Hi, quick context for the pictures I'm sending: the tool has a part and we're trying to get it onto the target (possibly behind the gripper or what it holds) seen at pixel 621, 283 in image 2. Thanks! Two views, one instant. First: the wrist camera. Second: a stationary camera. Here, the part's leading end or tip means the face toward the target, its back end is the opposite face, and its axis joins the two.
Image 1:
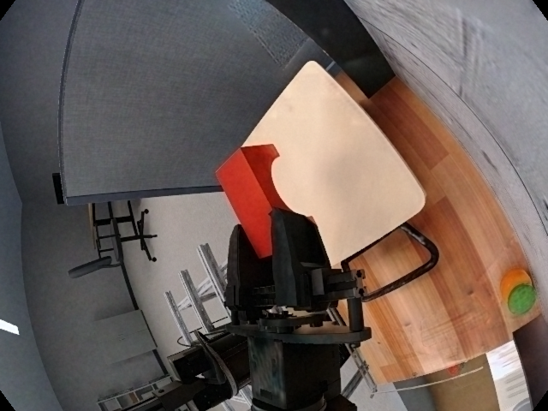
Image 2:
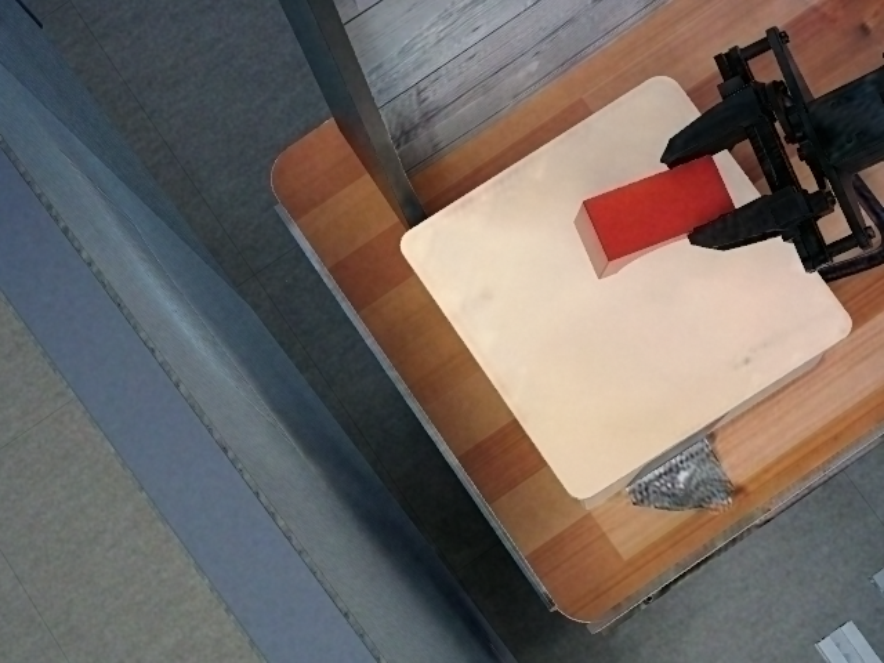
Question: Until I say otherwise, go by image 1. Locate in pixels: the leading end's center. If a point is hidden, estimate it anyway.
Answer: (281, 194)

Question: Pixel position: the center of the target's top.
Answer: (300, 177)

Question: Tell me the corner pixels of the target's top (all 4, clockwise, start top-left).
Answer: (311, 57), (434, 208), (286, 289), (225, 164)

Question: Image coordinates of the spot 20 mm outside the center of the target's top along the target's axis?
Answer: (285, 177)

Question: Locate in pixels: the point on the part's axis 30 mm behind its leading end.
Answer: (249, 207)

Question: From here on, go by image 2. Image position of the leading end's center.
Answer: (647, 227)

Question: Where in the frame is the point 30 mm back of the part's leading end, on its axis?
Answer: (661, 206)

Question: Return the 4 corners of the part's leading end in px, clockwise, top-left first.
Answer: (572, 221), (696, 175), (723, 233), (597, 280)

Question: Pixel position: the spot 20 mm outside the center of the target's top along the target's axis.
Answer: (621, 273)

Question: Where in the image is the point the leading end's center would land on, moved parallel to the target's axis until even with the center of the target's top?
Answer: (646, 251)

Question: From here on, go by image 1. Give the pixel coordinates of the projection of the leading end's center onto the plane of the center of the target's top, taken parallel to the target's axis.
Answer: (316, 191)

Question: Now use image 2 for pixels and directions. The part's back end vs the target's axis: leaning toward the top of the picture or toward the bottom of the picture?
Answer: Up

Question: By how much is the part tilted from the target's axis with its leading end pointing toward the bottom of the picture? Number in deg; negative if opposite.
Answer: 3

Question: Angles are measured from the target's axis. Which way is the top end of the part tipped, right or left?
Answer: It's tipped right.

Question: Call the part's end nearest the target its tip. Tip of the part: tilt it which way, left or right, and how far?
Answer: 10° to the right

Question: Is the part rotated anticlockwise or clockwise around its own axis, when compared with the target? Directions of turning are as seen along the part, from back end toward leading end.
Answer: Clockwise

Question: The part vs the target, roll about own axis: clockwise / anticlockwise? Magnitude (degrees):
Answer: Clockwise, 10°

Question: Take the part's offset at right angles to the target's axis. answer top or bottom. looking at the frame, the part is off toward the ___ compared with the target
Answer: top

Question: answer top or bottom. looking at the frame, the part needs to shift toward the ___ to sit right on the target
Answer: bottom

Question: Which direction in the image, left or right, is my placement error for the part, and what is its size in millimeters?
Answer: Right, 12 mm

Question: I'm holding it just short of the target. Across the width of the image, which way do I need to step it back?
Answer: To the left.
